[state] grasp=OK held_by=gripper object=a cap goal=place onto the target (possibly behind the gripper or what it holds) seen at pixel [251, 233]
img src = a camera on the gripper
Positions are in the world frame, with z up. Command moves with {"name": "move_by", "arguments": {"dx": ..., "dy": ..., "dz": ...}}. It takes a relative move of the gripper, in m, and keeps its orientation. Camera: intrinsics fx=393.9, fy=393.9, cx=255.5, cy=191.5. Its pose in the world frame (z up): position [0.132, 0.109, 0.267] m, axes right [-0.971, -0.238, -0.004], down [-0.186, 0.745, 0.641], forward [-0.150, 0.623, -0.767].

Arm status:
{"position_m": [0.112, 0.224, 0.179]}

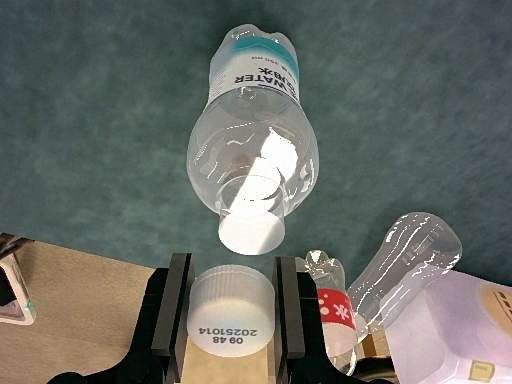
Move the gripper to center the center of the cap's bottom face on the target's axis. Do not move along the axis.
{"name": "move_by", "arguments": {"dx": -0.003, "dy": -0.014, "dz": 0.000}}
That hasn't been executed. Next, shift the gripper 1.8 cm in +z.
{"name": "move_by", "arguments": {"dx": 0.000, "dy": 0.000, "dz": 0.018}}
